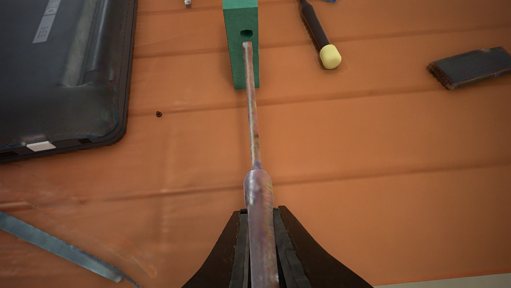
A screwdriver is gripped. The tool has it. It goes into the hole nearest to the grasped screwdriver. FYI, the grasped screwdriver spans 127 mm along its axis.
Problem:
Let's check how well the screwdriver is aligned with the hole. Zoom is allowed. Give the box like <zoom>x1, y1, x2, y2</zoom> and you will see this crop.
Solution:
<zoom>210, 0, 310, 100</zoom>
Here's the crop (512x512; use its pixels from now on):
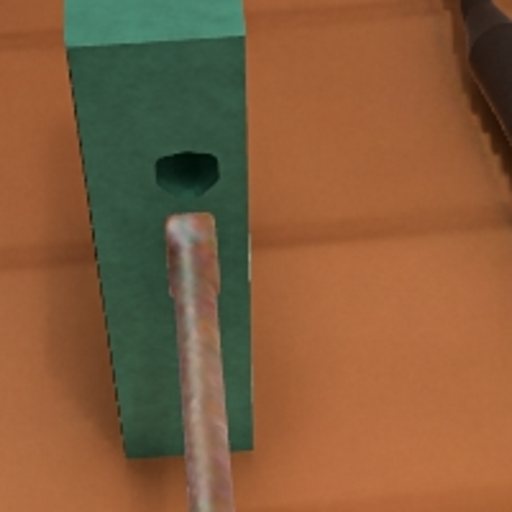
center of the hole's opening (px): (187, 176)
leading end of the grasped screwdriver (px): (189, 220)
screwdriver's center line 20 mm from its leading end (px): (201, 369)
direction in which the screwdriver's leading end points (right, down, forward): [-0.07, -0.90, 0.42]
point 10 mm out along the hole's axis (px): (191, 236)
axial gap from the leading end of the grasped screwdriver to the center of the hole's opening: 9.6 mm
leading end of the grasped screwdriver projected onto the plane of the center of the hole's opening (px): (185, 161)
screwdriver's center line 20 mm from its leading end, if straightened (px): (199, 356)
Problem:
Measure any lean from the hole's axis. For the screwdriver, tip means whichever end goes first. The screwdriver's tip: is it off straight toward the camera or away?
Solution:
Toward, by 5°.
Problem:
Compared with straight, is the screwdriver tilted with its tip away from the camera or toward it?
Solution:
It's tilted with its tip toward the camera.
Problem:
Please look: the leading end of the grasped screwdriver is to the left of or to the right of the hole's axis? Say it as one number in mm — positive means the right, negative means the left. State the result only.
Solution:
-0.1
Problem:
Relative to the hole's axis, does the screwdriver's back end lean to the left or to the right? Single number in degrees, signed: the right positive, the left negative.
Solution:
0
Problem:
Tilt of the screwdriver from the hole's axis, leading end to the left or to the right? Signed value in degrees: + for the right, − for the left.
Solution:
0
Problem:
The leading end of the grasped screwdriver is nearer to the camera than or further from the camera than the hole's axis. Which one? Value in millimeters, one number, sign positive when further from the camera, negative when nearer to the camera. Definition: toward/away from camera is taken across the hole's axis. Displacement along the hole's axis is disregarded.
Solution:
-1.8
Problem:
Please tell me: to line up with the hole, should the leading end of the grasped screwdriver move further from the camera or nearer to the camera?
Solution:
further
